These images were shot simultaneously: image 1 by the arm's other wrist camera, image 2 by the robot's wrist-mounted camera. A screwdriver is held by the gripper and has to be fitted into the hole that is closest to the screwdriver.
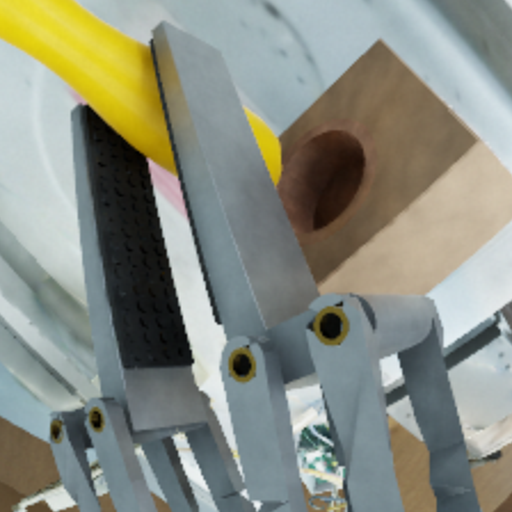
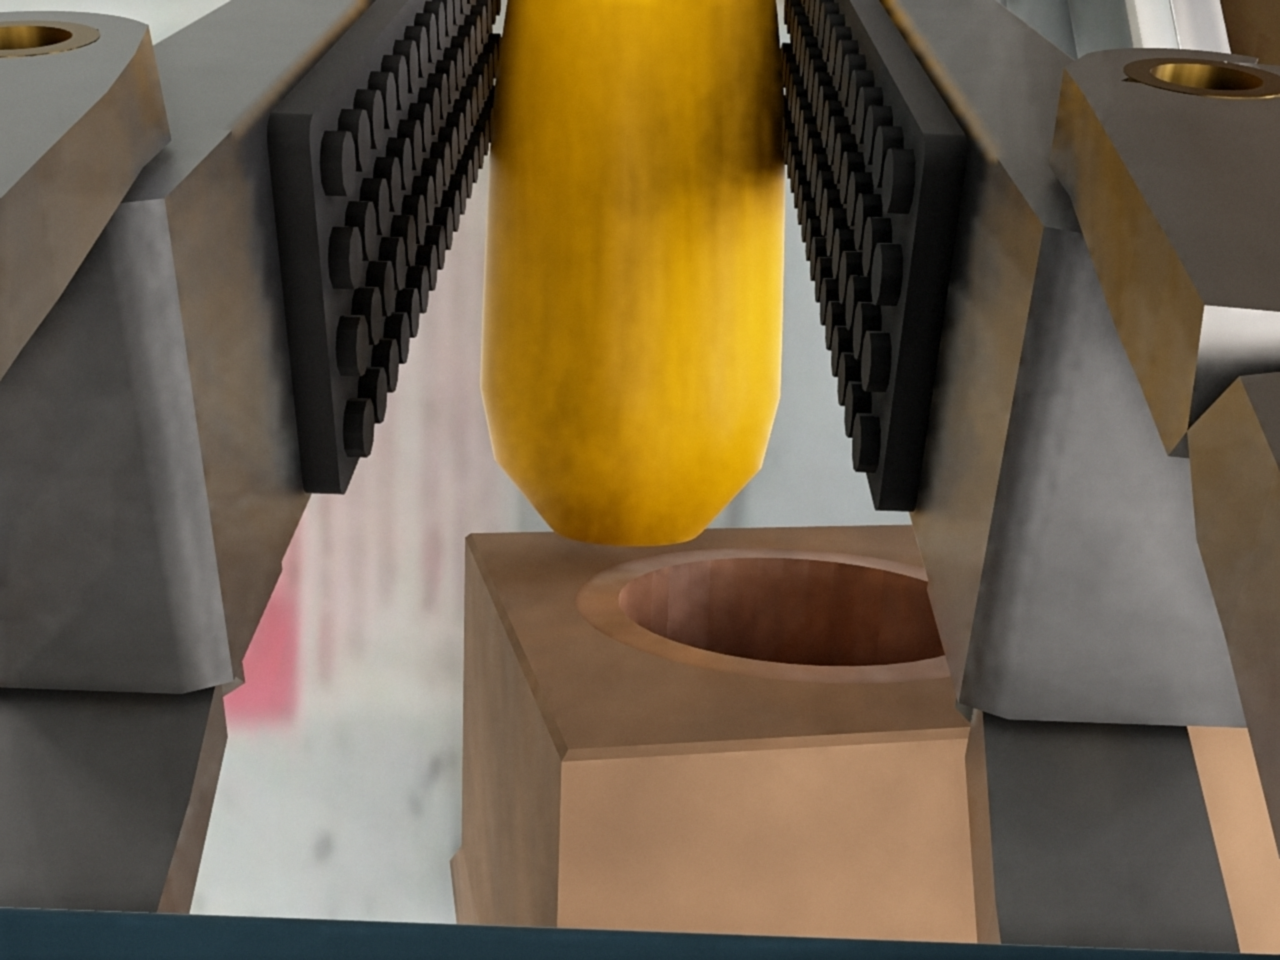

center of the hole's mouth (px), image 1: (317, 179)
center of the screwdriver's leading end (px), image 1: (264, 178)
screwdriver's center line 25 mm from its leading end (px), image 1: (204, 138)
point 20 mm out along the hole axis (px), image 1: (271, 147)
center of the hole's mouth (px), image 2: (800, 605)
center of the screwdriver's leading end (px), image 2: (626, 531)
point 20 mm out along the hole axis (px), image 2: (813, 388)
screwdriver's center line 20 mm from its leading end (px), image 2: (630, 324)
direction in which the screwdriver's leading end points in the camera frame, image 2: [-0.02, 0.98, 0.17]
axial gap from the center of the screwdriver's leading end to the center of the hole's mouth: 4.2 mm
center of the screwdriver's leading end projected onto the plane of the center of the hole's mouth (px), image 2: (625, 572)
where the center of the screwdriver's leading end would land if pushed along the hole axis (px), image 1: (274, 184)
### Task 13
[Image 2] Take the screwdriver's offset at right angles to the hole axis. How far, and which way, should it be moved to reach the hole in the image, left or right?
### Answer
16.6 mm right
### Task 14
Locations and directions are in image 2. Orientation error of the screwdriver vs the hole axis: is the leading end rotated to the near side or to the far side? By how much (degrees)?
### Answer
2° to the near side
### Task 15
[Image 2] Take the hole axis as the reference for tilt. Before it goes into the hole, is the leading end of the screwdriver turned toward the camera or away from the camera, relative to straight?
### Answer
toward
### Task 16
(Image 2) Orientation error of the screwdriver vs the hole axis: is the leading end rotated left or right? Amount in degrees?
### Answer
1° right
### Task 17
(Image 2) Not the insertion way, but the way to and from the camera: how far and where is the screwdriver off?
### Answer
7.8 mm too far from the camera
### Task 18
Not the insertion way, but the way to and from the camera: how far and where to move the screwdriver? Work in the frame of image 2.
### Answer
7.8 mm closer to the camera
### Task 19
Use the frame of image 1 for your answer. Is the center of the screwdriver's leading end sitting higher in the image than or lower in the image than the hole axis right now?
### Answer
lower
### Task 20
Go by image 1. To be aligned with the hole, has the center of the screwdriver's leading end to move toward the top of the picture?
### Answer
yes
